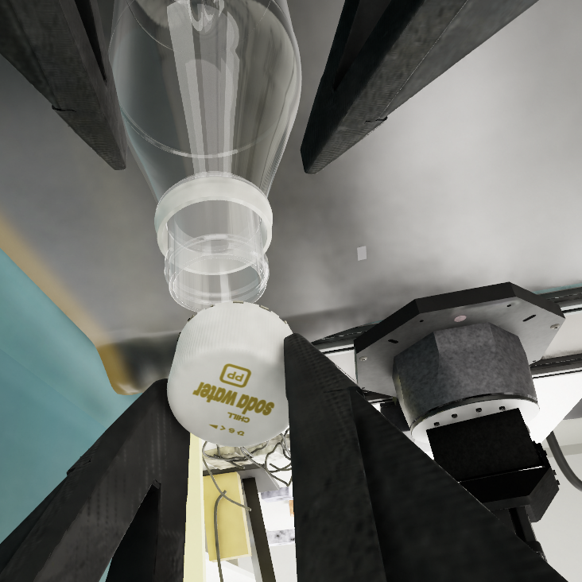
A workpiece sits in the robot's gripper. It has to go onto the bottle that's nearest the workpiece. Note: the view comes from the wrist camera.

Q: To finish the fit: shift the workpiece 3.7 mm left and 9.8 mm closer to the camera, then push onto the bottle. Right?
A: No. Tilt the workpiece's back end 7° right and 25° farther from the camera, pivoting on its leading end. Then make that move, and guide it straight on.
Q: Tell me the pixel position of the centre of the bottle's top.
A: x=217, y=287
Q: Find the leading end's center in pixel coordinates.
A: x=237, y=353
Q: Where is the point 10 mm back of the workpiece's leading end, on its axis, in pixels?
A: x=234, y=378
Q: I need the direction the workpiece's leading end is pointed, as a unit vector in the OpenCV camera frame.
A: [0.07, -0.54, 0.84]
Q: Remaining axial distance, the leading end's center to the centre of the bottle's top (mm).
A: 13.6 mm
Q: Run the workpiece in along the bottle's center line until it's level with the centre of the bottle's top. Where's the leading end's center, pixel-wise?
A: x=233, y=308
